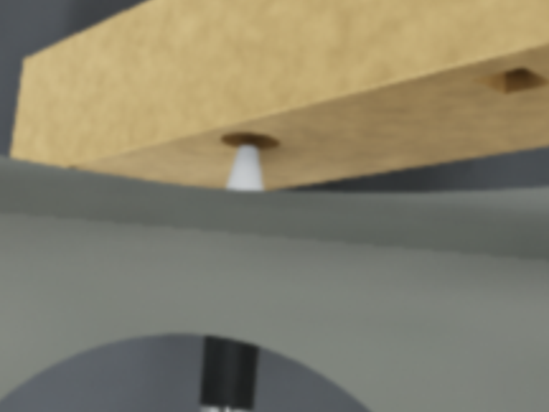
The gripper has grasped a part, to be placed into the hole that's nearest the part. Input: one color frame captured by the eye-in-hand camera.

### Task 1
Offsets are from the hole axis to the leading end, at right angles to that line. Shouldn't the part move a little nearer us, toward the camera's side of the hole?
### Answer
Yes
